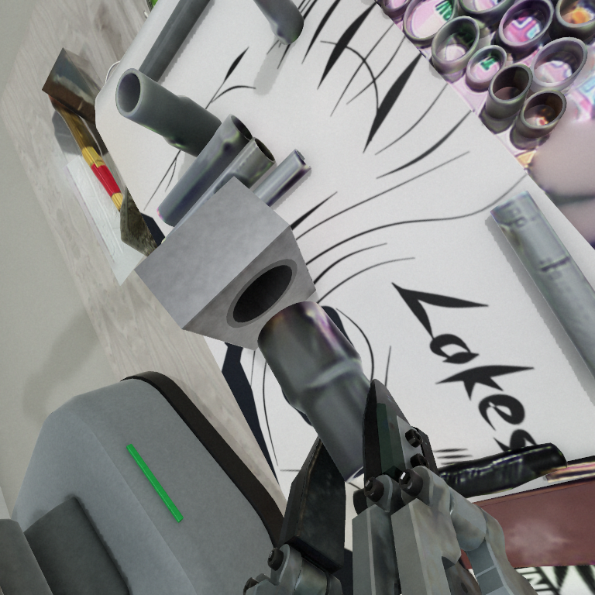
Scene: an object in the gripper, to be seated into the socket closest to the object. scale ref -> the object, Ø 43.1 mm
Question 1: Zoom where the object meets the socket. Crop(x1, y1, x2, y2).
crop(140, 240, 370, 470)
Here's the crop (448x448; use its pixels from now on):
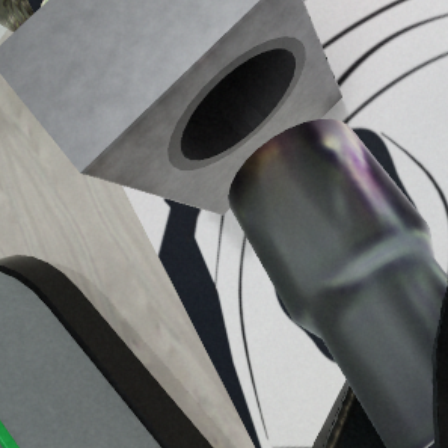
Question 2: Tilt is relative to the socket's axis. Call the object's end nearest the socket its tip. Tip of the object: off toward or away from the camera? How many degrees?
Away, 17.2°
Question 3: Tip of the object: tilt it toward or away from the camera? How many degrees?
Toward, 17.2°
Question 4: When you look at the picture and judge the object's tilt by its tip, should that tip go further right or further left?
The tip should go further left.
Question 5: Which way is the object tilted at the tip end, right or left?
Right
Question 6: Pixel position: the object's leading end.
x=294, y=173
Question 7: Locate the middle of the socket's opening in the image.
x=241, y=106
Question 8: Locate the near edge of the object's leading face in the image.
x=267, y=140
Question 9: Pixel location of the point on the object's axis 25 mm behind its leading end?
x=338, y=238
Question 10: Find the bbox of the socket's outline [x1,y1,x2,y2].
[180, 48, 295, 160]
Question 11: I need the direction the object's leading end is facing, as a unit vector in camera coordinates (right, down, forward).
[-0.49, -0.65, 0.58]
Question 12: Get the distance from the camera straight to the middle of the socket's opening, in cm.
18.4 cm
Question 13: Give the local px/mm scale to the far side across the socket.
1.2
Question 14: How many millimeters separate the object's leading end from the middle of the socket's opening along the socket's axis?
27.8 mm
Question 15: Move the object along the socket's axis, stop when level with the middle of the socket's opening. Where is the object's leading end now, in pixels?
x=234, y=111
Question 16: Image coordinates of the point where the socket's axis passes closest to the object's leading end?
x=300, y=167
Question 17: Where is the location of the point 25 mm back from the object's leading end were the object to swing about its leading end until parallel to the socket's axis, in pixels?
x=353, y=234
